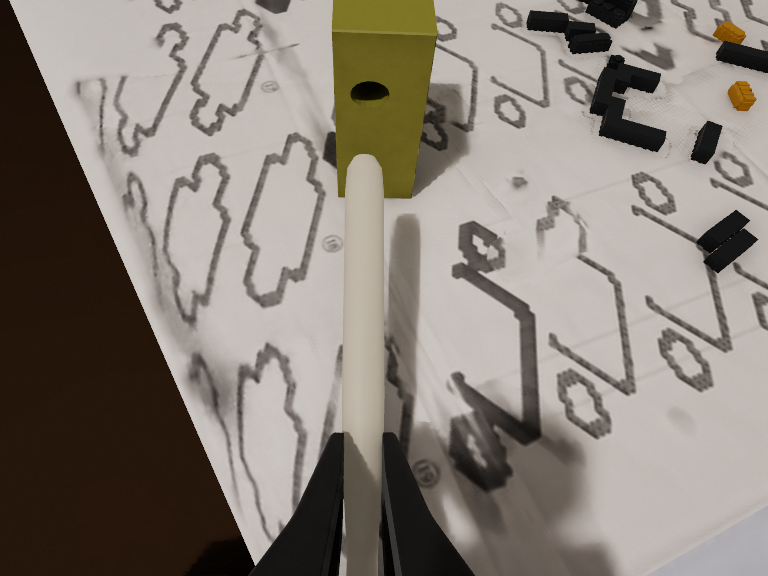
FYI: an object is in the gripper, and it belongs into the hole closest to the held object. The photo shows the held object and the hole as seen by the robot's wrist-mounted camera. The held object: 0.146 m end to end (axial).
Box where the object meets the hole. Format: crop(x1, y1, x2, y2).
crop(240, 0, 570, 330)
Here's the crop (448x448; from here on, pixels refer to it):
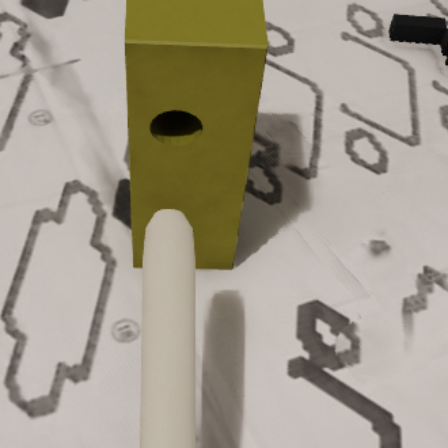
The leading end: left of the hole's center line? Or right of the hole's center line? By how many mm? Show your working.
Leading end at (169, 214), hole at (176, 128)
Gap along the axis ≈ 28.2 mm
Pushed straight in, it lands at (168, 134)
Its miss has a component of 7.7 px left
Scale that way ≈ 3.88 px/mm
Offset = 7.7 / 3.88 = 2.0 mm
Final answer: left, 2.0 mm
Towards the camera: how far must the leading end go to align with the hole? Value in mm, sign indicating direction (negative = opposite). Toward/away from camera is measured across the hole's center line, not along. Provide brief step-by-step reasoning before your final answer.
Leading end at (169, 214), hole at (176, 128)
Gap along the axis ≈ 28.2 mm
Pushed straight in, it lands at (168, 134)
Its miss has a component of 5.6 px farther from the camera
Scale that way ≈ 3.21 px/mm
Offset = 5.6 / 3.21 = 1.7 mm
Final answer: 1.7
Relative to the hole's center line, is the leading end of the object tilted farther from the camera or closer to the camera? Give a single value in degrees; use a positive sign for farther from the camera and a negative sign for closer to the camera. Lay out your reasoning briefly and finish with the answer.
Leading end at (169, 214)
50 mm back along its center line: (168, 418)
If it were straight, that would be at (170, 397)
The difference has a component of 26.0 px farther from the camera
At about 2.25 px/mm, that's 26.0 / 2.25 = 11.6 mm
Its back end leans asin(11.6 / 50) = 13° that way, so its leading end points closer to the camera
Final answer: -13
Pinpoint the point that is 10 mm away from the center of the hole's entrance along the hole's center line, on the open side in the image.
(176, 155)
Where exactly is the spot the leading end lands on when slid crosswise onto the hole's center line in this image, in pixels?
(177, 209)
